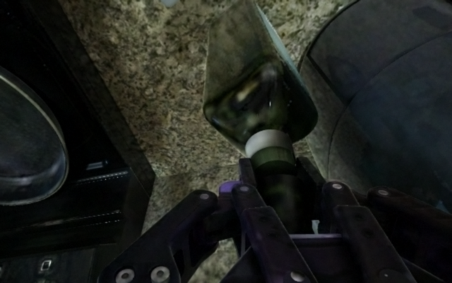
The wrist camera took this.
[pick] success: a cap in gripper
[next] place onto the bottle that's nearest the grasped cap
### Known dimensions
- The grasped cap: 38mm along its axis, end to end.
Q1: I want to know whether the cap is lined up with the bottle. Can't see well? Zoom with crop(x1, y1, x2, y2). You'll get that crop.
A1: crop(240, 130, 340, 230)
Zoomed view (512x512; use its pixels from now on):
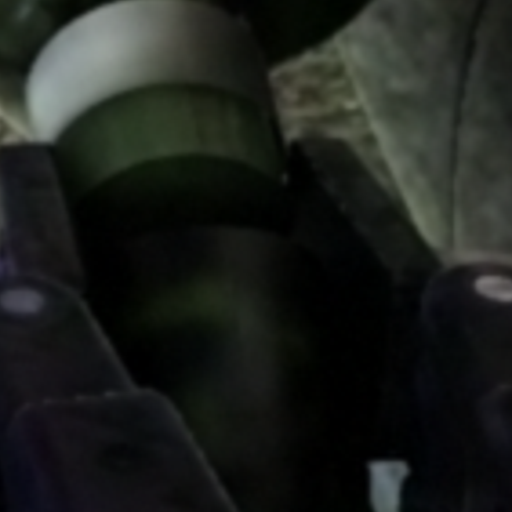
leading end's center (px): (188, 296)
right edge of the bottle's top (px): (295, 215)
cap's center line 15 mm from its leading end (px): (207, 423)
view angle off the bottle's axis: 48 deg
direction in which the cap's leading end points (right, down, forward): [-0.02, -0.79, 0.61]
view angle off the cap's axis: 63 deg
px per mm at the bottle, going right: 8.6
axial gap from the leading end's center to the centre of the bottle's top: 9 mm
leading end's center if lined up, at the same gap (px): (190, 297)
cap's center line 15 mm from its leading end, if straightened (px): (212, 407)
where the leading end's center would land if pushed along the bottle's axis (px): (175, 236)
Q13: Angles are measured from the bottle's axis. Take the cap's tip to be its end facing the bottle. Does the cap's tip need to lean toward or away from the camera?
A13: It needs to lean away from the camera.
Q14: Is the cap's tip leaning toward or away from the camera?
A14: It's leaning toward the camera.
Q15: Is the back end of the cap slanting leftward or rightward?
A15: It slants leftward.
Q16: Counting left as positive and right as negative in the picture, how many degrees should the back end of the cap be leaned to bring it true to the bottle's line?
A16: -3°
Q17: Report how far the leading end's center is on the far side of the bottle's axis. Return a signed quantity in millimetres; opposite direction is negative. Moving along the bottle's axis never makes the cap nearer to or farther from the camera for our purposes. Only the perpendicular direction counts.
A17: 0
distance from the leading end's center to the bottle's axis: 0 mm
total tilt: 13 deg
